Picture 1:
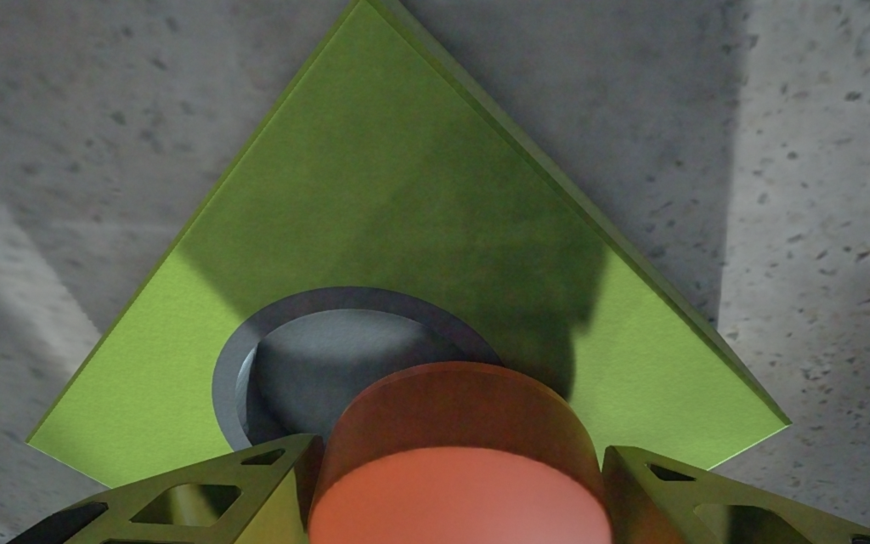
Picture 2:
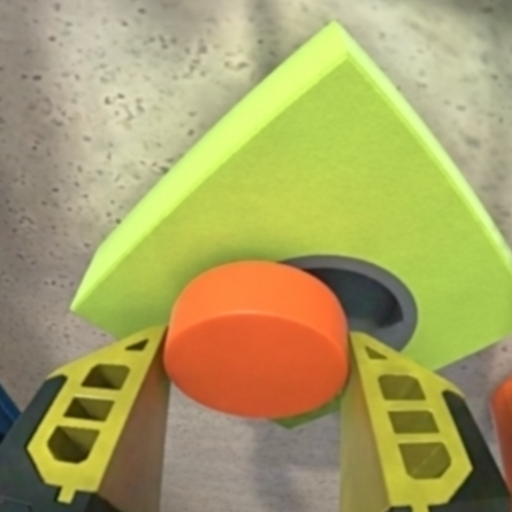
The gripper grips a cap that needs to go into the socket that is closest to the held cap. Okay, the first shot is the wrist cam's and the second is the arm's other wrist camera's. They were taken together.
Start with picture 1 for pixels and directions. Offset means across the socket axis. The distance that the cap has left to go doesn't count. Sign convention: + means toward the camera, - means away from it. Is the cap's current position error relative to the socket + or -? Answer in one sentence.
The error is -.
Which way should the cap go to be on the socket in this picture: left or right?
left
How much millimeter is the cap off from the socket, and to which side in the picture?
20 mm to the right
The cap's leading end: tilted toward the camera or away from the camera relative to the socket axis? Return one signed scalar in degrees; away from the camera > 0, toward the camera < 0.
-1
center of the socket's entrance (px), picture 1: [364, 418]
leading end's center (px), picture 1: [459, 459]
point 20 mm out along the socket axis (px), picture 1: [344, 507]
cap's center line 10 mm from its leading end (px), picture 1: [458, 505]
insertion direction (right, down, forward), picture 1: [0.04, -0.46, 0.88]
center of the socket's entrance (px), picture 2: [321, 327]
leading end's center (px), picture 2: [259, 324]
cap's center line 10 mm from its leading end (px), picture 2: [257, 351]
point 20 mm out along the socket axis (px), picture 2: [321, 381]
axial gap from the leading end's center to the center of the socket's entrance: 5 mm
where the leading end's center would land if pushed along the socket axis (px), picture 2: [260, 312]
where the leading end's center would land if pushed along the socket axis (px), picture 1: [459, 441]
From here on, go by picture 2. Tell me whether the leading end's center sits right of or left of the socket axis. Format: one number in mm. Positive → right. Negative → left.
-19
